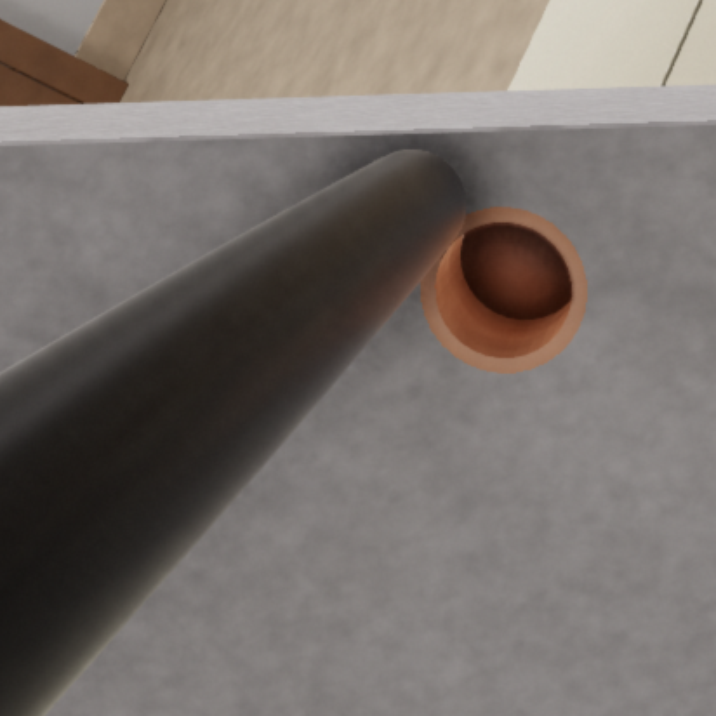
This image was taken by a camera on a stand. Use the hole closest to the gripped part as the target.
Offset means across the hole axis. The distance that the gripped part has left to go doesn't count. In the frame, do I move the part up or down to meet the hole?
down
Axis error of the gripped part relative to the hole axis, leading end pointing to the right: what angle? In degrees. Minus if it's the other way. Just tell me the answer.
1
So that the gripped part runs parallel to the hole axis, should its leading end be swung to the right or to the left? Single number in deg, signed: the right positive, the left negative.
-1
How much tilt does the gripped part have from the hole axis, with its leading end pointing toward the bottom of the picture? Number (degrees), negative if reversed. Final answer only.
1
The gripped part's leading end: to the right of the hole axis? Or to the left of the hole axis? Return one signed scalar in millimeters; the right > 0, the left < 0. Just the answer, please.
-7.2
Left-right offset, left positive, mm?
7.2 mm
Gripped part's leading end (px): [415, 200]
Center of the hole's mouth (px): [503, 290]
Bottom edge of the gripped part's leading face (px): [416, 254]
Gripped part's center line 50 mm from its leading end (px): [238, 346]
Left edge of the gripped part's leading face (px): [362, 199]
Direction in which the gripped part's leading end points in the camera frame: [0.09, -0.06, 0.99]
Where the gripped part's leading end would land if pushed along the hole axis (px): [419, 197]
